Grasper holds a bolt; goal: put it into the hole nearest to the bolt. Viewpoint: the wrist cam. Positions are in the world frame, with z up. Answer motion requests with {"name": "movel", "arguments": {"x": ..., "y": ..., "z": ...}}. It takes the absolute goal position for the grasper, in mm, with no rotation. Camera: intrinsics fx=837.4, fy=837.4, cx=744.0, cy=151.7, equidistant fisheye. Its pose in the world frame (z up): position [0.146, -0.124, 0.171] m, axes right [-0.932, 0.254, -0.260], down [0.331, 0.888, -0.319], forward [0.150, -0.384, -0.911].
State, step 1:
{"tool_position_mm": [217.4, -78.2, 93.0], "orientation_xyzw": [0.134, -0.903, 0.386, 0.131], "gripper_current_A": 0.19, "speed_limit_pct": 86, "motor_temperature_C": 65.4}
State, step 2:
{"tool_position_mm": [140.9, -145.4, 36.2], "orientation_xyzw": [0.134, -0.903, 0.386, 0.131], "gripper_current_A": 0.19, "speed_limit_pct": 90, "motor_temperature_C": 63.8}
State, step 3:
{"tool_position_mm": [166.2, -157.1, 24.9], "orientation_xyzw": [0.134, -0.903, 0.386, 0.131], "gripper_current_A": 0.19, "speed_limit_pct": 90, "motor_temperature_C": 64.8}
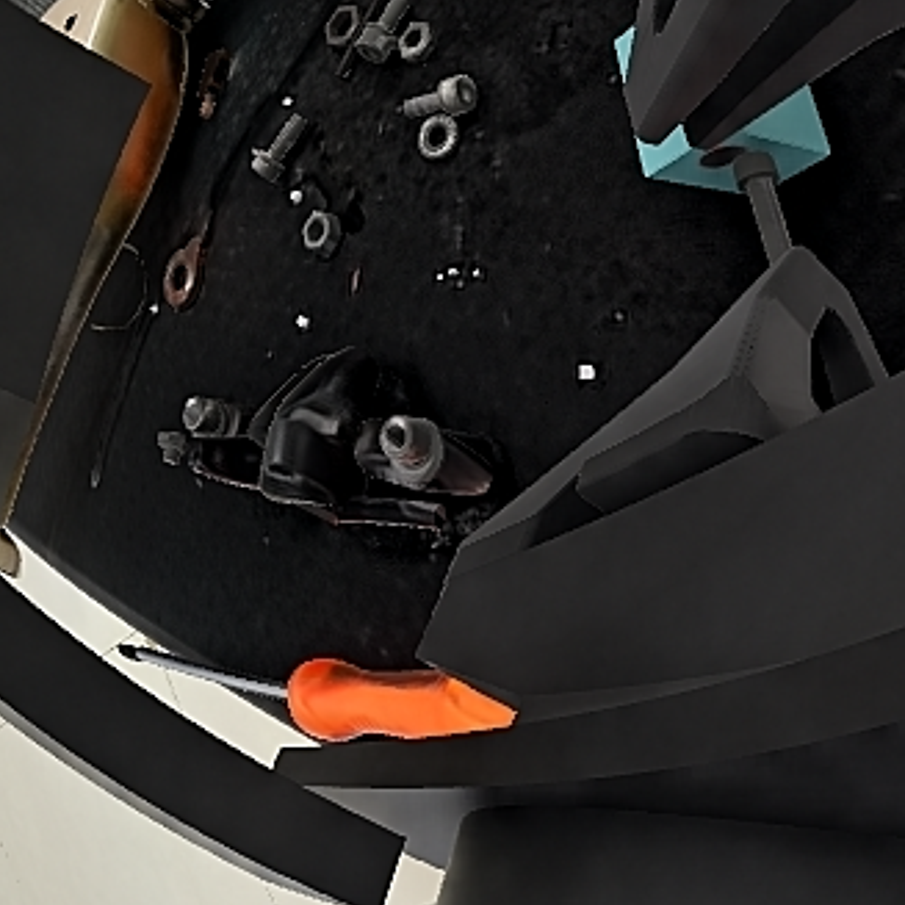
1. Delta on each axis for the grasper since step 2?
[25.3, -11.7, -11.3]
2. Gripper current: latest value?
0.19 A
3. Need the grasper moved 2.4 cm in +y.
{"name": "movel", "arguments": {"x": 166.2, "y": -133.1, "z": 24.9}}
